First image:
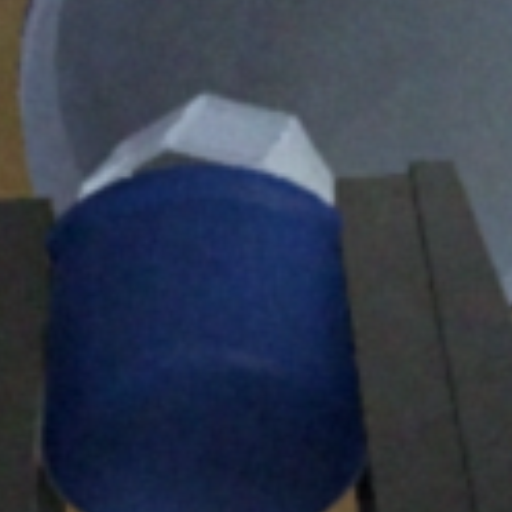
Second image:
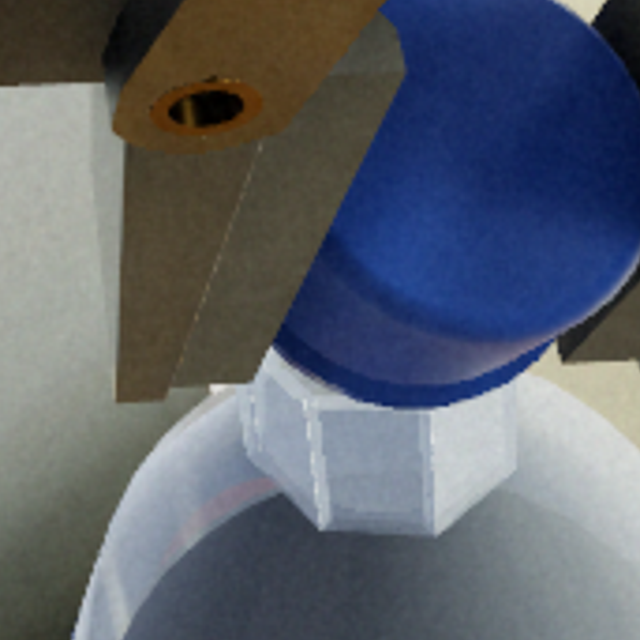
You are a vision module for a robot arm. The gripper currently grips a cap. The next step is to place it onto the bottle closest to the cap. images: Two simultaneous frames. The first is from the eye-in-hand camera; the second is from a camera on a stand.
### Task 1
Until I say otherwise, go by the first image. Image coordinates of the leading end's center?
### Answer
[198, 285]
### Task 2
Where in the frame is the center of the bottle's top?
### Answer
[188, 262]
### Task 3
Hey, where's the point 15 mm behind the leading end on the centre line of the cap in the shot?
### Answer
[202, 400]
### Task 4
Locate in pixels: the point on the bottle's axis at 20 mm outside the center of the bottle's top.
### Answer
[143, 325]
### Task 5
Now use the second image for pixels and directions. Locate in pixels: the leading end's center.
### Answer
[395, 214]
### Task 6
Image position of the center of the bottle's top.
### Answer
[369, 291]
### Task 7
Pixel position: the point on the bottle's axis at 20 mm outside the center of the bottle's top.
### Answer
[356, 138]
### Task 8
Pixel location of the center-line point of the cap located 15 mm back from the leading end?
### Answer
[444, 166]
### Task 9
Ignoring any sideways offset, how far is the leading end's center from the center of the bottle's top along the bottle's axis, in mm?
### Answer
9.1 mm
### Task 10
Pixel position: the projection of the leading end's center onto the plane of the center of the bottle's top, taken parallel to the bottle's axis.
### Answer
[399, 281]
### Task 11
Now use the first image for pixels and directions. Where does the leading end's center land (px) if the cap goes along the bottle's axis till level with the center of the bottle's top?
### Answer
[216, 258]
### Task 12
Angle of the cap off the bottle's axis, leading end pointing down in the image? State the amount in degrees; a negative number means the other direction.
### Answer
-28
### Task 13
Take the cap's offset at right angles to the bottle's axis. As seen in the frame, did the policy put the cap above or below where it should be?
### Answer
Above
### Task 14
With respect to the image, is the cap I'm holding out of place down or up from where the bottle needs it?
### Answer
up
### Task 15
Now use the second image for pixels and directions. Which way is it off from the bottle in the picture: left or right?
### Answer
Right
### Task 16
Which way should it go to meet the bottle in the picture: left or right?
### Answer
Left
